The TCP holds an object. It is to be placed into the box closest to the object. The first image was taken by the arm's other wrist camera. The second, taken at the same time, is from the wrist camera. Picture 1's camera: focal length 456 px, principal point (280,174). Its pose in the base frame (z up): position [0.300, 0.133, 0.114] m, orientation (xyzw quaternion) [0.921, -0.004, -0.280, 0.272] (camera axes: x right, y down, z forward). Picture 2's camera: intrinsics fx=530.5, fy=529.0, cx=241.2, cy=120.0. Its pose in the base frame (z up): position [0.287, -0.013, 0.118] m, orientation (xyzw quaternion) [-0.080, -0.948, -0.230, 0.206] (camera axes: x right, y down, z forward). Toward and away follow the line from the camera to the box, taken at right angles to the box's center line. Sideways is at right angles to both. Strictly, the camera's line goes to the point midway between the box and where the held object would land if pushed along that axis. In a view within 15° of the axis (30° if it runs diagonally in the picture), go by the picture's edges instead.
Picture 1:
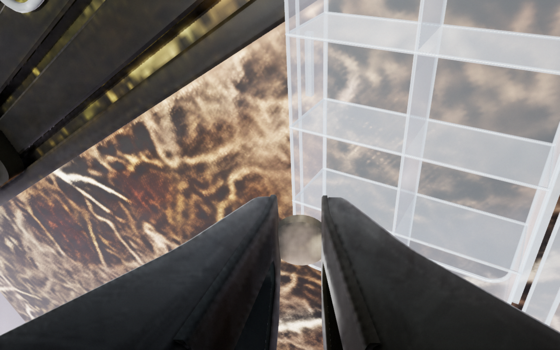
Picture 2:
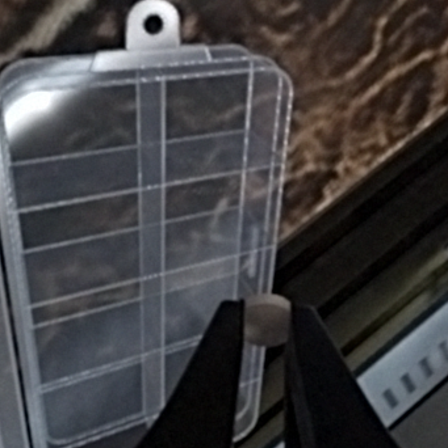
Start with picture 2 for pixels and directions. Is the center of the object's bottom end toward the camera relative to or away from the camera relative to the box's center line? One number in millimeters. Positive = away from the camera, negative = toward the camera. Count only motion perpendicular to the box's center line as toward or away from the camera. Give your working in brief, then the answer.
Picture 2: leading end at (265,311), box at (219,296)
Picture 1: leading end at (300,233), box at (345,94)
Let g be the gap along the axis, d the offset away from picture 2's camera, and s the offset to the right in picture 2
s ≈ 7.0 mm
In picture 2 it looks 7.4 mm out along the axis: 0.75 g + 0.66 d - 0.02 s = 7.4
In picture 1 it looks 15.6 mm across the axis (down is positive): -0.92 d - 0.38 s = 15.6
Solving: g = 27.5 mm, d = -19.8 mm
=> -19.8
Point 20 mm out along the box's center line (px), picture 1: (304,132)
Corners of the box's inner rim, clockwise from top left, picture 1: (288,36), (414,54), (401,153), (291,126)
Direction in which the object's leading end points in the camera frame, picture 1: [0.08, -0.53, 0.84]
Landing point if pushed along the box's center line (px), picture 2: (213,233)
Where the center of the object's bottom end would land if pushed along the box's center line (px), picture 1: (351,171)
